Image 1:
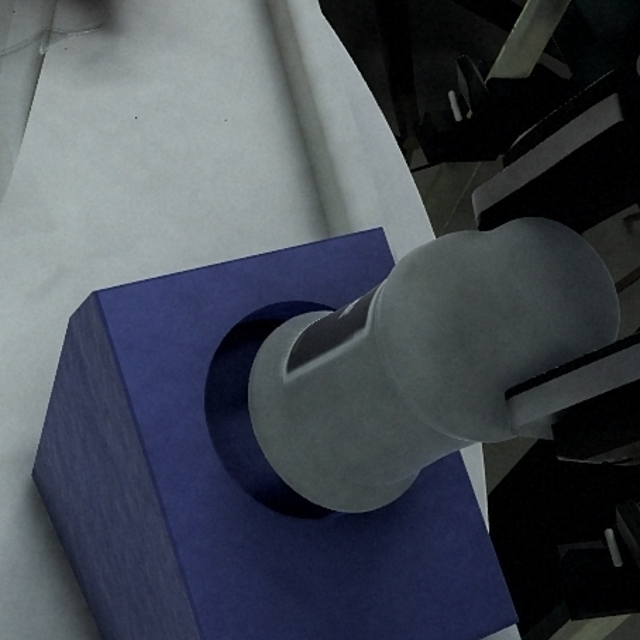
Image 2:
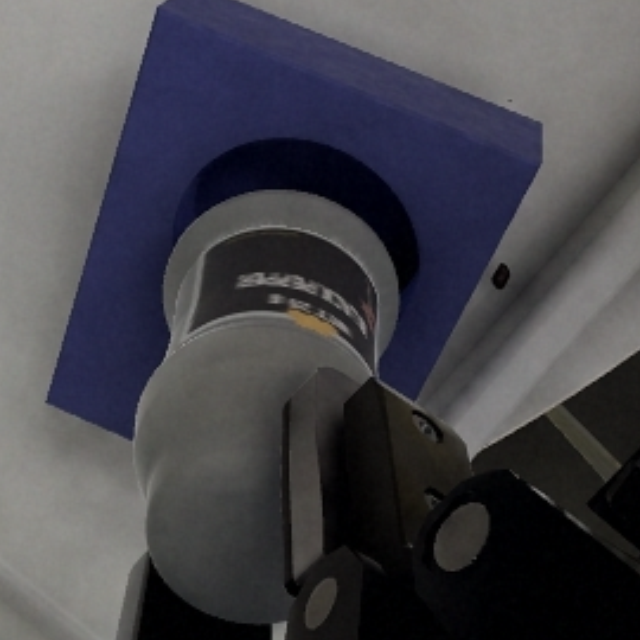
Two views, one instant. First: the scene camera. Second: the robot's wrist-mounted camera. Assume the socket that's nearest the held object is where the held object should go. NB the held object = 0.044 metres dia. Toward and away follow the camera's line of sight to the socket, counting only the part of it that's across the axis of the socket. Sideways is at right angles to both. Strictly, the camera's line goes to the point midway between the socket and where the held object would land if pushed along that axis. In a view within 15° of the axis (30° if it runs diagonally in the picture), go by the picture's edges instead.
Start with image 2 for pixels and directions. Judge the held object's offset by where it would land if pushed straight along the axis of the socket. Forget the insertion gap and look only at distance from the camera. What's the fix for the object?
Move it toward the camera.
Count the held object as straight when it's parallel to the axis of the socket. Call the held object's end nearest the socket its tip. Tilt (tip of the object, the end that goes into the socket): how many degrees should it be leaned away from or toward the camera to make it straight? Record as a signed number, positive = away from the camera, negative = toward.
-4°
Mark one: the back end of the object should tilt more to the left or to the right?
left
